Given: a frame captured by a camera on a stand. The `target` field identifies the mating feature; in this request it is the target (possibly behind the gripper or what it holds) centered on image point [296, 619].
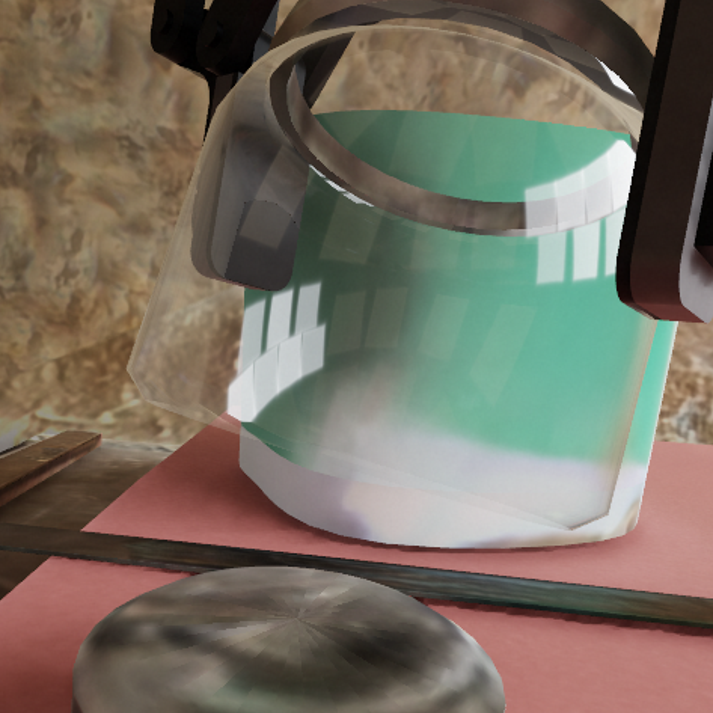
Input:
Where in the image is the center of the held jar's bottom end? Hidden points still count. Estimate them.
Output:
(353, 466)
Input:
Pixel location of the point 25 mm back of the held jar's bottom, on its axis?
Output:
(396, 321)
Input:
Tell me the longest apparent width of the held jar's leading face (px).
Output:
469
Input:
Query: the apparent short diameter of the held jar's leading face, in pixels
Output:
14
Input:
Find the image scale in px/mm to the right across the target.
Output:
5.9
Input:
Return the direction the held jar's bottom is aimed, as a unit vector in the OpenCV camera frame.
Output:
[-0.29, 0.95, -0.10]
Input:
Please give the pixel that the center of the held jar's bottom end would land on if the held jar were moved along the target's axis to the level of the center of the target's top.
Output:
(336, 627)
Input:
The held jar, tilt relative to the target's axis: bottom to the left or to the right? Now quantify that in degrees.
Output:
11.3 degrees left
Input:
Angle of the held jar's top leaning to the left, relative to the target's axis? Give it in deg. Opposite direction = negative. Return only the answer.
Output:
-11.3
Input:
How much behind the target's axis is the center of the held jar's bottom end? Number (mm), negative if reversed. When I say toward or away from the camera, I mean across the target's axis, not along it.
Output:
-1
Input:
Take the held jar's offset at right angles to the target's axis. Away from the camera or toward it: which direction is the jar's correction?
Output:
Away from the camera.
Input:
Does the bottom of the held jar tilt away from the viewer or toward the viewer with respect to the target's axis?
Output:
toward
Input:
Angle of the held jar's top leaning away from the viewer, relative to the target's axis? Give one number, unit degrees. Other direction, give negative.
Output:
13.7
